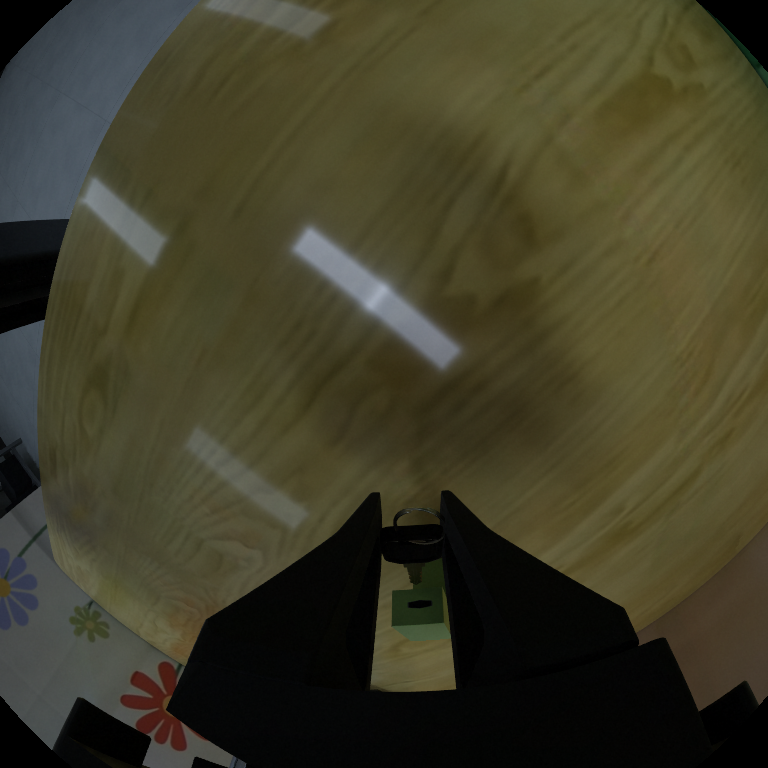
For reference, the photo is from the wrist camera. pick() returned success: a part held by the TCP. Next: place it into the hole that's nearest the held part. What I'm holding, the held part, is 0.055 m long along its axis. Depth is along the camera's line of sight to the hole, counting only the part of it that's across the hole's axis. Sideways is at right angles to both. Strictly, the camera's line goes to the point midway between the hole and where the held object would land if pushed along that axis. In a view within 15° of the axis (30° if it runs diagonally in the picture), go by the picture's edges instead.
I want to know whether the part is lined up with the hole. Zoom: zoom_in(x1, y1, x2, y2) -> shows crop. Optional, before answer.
zoom_in(370, 540, 470, 640)
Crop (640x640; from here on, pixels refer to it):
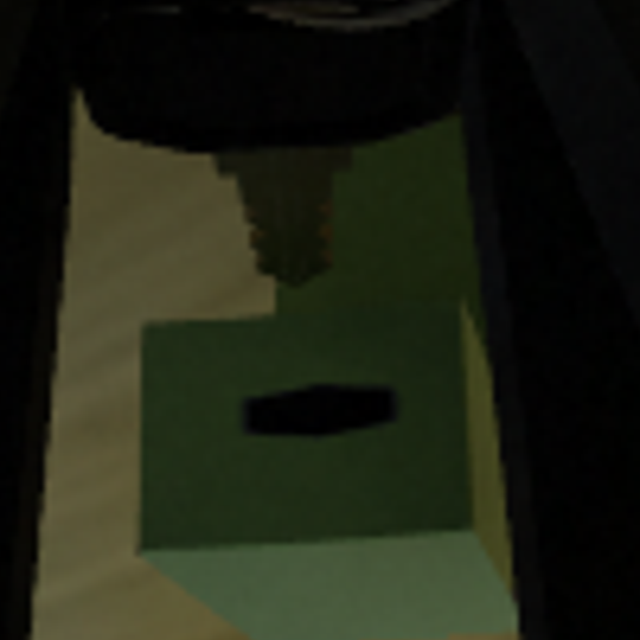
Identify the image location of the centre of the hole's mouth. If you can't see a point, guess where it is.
(319, 411)
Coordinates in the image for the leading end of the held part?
(295, 277)
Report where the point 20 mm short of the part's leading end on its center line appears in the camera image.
(282, 150)
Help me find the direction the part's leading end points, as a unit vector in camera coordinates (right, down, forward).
[0.11, 0.83, 0.55]
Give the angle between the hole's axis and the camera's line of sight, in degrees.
17
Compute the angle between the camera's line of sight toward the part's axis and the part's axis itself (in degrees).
23
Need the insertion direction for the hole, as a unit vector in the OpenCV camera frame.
[0.25, 0.77, 0.59]
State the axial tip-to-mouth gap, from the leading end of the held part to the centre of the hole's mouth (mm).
2.7
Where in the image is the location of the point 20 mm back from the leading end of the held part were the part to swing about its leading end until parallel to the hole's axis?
(235, 175)
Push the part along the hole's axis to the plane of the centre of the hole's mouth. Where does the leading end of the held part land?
(302, 289)
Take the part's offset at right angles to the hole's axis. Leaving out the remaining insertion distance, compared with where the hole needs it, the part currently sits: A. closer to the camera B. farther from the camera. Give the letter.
B
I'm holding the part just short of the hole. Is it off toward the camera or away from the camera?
It's off away from the camera.
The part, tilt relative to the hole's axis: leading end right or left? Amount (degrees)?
9 degrees left
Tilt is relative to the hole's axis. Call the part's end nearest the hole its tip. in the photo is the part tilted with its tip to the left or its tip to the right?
left
